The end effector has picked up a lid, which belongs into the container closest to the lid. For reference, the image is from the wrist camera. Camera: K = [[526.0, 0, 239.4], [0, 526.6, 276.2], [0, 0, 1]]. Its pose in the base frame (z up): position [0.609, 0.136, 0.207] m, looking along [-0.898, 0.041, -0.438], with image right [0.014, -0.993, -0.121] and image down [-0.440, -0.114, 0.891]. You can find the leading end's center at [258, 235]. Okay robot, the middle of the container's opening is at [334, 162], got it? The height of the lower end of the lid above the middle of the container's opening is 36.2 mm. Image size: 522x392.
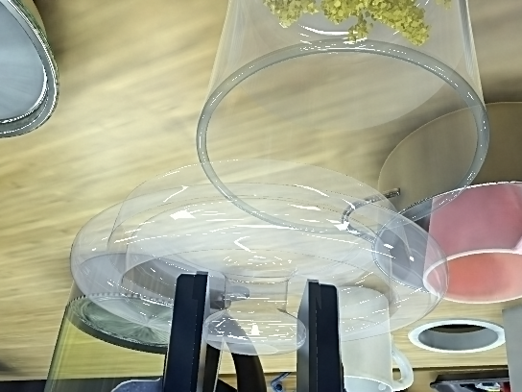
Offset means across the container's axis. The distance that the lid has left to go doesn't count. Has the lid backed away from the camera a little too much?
No
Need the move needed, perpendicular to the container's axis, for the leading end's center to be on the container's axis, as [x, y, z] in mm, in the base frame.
[-12.6, -20.2, 0.0]
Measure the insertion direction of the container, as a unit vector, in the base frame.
[0.00, 0.00, -1.00]
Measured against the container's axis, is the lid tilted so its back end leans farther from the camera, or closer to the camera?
Farther
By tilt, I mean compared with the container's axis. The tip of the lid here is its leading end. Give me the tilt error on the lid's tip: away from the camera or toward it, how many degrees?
Toward the camera, 6°
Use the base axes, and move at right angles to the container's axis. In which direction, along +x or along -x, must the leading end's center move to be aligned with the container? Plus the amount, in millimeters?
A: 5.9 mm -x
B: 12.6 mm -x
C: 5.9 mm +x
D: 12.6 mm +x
B
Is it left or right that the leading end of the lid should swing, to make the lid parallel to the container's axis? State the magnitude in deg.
Right, 3 degrees
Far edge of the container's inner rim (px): [323, 231]
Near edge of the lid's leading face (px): [254, 156]
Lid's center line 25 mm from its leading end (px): [254, 329]
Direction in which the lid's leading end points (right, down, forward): [0.06, -0.93, 0.35]
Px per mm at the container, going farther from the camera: 2.1
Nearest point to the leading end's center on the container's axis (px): [329, 266]
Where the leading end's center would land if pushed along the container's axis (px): [272, 127]
